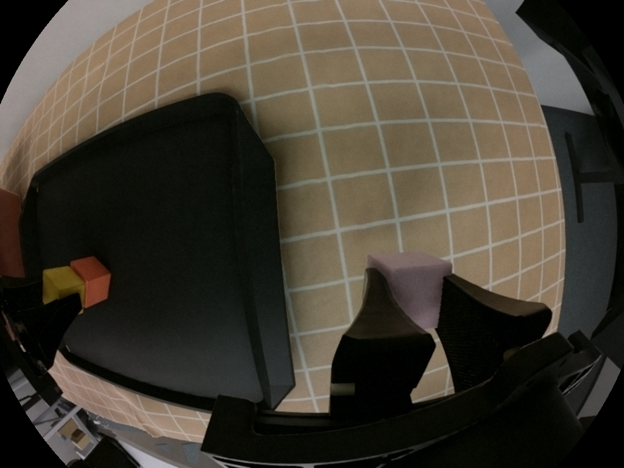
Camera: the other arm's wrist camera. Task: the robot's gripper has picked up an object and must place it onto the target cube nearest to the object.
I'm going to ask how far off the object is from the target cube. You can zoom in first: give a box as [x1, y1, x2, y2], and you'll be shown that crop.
[20, 230, 120, 330]
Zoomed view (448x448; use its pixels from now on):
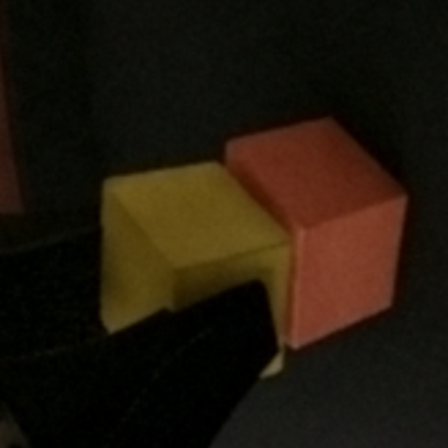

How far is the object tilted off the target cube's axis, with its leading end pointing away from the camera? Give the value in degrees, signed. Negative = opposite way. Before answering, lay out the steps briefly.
If it were straight, the object would be seen about 62° from end-on
It's seen about 58° from end-on
Its back end leans 62 - 58 = 4° toward the camera, so its leading end points away from the camera
Final answer: 4

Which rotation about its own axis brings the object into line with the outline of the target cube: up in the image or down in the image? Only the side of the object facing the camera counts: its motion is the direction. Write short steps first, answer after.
Across its leading end, its midline runs from (243, 328) to (254, 198)
Matched to the target cube, that would run from (240, 325) to (257, 200)
So it's rolled about 4° up in the image
Final answer: Down

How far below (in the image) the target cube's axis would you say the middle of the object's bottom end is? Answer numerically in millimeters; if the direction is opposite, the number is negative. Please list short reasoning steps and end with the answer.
Leading end at (247, 265), target cube at (256, 246)
Gap along the axis ≈ 2.7 mm
Pushed straight on, it lands at (256, 262)
Its miss has a component of 14.5 px down in the image
Scale that way ≈ 4.55 px/mm
Offset = 14.5 / 4.55 = 3.2 mm
Final answer: 3.2

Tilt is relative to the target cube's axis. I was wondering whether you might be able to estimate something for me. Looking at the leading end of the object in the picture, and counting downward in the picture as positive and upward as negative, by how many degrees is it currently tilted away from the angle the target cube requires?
+4°

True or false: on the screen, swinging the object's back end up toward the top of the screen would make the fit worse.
True

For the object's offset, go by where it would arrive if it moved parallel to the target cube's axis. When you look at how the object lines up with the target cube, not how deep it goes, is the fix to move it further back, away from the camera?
No

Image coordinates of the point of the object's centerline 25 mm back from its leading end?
(166, 286)

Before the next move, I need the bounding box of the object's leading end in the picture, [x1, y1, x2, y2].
[206, 159, 295, 370]

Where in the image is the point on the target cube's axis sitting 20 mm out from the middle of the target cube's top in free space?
(190, 270)

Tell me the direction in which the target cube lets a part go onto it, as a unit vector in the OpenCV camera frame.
[0.01, -0.10, 0.99]

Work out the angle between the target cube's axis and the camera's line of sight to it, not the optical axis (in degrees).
61°

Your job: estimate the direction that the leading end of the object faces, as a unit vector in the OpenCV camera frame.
[-0.04, -0.01, 1.00]
